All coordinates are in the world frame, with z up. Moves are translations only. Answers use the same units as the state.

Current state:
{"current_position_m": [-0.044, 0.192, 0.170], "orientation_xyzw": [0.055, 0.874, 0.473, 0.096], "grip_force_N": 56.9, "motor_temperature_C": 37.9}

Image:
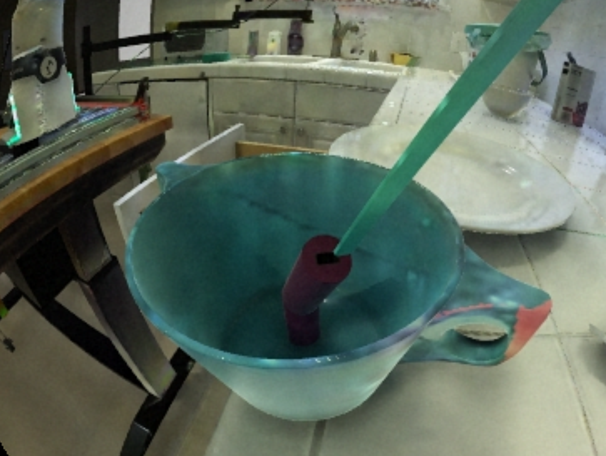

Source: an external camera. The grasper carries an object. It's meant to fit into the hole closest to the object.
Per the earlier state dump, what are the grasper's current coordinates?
[-0.044, 0.192, 0.170]
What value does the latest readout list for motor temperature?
37.9 C
